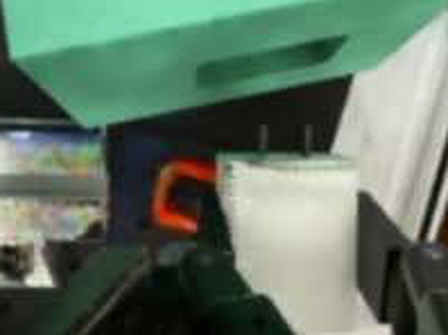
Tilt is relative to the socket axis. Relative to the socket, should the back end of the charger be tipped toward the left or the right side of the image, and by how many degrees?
Toward the right side, 14 degrees
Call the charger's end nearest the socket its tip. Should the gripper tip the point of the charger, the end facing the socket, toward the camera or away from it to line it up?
Away from it
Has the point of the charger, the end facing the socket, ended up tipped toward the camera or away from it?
Toward the camera
